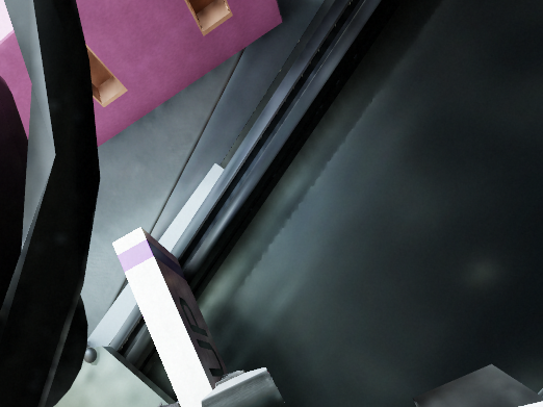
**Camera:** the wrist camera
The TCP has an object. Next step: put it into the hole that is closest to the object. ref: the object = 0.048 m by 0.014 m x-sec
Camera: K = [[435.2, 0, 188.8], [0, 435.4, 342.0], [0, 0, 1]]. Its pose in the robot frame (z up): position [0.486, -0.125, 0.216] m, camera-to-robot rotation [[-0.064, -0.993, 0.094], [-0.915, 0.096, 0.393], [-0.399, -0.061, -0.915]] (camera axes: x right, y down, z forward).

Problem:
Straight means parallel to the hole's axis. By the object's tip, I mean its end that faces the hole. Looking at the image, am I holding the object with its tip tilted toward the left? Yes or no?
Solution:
Yes
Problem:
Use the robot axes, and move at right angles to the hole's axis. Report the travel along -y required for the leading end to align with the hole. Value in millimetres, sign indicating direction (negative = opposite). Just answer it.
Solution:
3
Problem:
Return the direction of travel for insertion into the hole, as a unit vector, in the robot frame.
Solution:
[0.96, 0.28, 0.00]
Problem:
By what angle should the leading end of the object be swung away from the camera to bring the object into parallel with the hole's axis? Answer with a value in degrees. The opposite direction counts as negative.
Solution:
0.9
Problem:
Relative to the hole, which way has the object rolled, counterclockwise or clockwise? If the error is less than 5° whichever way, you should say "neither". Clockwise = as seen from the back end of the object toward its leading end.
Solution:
clockwise
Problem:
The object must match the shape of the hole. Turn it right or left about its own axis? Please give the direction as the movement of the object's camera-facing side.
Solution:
left
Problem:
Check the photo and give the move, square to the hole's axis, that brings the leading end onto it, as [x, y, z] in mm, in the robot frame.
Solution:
[0.8, -2.7, 6.9]
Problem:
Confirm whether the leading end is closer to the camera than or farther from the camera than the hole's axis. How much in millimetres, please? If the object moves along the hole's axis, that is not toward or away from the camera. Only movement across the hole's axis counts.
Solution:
farther, 7 mm
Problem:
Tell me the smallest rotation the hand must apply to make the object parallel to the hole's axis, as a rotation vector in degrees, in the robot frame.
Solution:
[-1, 2, -4]
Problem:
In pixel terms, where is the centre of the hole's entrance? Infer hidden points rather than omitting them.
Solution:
(85, 67)
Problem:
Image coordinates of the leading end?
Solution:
(147, 250)
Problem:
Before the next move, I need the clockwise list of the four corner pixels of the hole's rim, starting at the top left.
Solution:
(38, 42), (63, 21), (124, 88), (102, 104)
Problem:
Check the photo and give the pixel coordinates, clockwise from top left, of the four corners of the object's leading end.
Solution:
(111, 242), (140, 226), (176, 257), (153, 270)
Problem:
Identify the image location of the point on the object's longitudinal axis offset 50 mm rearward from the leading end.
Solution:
(190, 348)
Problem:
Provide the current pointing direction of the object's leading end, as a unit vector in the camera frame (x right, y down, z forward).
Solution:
[-0.39, -0.90, 0.18]
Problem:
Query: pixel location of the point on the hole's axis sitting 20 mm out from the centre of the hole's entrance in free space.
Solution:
(96, 100)
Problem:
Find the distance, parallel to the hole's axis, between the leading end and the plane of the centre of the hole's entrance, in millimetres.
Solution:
98 mm
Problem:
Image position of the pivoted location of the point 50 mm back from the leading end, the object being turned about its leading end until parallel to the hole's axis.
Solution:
(181, 351)
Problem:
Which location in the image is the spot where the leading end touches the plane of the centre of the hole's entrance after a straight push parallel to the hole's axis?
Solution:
(89, 79)
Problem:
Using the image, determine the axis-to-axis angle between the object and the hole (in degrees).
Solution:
4.6°
